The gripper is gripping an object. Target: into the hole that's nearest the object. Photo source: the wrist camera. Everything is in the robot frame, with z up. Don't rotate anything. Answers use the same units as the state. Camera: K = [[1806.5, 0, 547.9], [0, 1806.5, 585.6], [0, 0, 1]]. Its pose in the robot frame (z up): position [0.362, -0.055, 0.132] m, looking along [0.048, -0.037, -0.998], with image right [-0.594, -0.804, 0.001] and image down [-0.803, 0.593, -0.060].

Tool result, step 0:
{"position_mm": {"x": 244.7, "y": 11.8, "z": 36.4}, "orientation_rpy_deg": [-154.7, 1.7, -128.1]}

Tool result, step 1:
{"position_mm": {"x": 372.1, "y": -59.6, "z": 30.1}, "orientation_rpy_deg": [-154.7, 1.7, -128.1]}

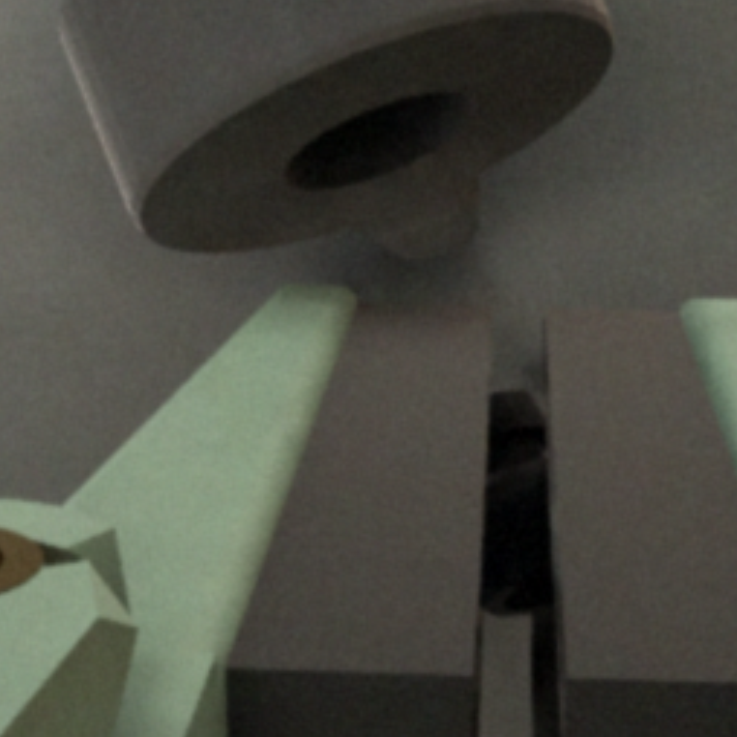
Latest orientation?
[-154.7, 1.7, -128.1]
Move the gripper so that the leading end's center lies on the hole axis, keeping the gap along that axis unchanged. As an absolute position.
{"x": 372.1, "y": -59.5, "z": 28.5}
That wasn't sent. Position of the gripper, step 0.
{"x": 244.7, "y": 11.8, "z": 36.4}
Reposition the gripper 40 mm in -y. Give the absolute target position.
{"x": 372.1, "y": -99.6, "z": 30.1}
